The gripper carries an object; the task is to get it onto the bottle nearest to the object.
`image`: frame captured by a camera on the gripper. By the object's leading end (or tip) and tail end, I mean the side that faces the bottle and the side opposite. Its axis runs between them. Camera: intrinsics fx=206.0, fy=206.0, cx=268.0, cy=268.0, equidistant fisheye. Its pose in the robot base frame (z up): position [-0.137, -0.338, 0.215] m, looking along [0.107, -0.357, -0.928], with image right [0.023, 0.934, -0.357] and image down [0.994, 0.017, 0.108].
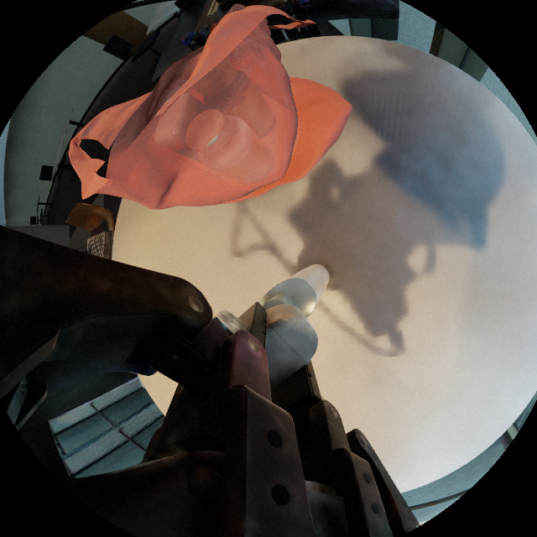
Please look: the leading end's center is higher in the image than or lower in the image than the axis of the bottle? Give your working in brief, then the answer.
Leading end at (268, 340), bottle at (275, 315)
Gap along the axis ≈ 13.8 mm
Pushed straight on, it lands at (277, 330)
Its miss has a component of 14.9 px down in the image
Scale that way ≈ 1.63 px/mm
Offset = 14.9 / 1.63 = 9.1 mm
Answer: lower

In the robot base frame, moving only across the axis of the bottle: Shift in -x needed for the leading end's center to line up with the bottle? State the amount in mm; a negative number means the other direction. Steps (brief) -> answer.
Move right ≈ -1.0 mm, along [0.03, 1.00, 0.00]
Move down in the image ≈ -9.1 mm, along [1.00, -0.03, 0.00]
x: -1.0 × 0.03 + -9.1 × 1.0 = -9.1 mm
Answer: 9.1

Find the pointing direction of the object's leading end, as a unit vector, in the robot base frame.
[0.01, -0.38, -0.92]

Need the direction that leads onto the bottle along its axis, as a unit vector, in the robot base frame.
[0.00, 0.00, -1.00]

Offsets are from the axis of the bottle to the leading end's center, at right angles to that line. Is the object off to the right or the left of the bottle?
It's off to the right.

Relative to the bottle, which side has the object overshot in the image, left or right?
Right

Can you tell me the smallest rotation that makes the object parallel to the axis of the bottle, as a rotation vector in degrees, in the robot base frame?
[23, 1, 0]
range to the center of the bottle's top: 11.6 cm
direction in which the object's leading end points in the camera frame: [-0.03, -0.09, 1.00]
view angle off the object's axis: 25°
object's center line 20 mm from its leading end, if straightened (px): (251, 359)
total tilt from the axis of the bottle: 23°
